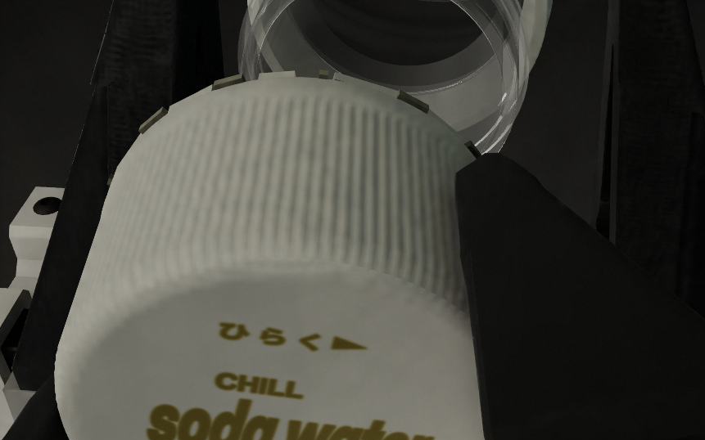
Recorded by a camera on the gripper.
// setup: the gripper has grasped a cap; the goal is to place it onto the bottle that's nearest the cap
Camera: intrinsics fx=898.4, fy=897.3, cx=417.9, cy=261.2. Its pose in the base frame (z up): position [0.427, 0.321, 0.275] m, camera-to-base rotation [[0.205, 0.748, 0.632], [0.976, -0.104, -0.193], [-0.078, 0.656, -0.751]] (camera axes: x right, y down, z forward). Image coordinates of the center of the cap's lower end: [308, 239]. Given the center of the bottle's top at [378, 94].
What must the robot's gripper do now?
Swing the cap's tail end 7 degrees left, pivoting on its leading end. Move the cap 2.8 mm right and 4.8 mm to the near side. Then push it straight on.

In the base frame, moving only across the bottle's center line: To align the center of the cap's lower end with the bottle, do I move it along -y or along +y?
+y

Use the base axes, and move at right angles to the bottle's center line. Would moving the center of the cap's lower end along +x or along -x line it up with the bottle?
-x

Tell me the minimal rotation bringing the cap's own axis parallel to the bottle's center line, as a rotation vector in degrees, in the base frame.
[6, -3, 0]

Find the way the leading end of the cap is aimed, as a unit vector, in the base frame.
[-0.05, -0.11, -0.99]

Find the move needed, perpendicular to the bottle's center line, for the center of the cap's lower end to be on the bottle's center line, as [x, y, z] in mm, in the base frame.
[-3.1, 4.6, 0.0]

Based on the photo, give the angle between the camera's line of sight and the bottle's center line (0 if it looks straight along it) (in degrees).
31

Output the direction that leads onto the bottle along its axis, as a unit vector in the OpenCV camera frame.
[0.08, -0.66, 0.75]

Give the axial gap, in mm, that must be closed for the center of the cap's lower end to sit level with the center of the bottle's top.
15.4 mm

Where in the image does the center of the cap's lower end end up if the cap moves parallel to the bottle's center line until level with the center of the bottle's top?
[337, 131]
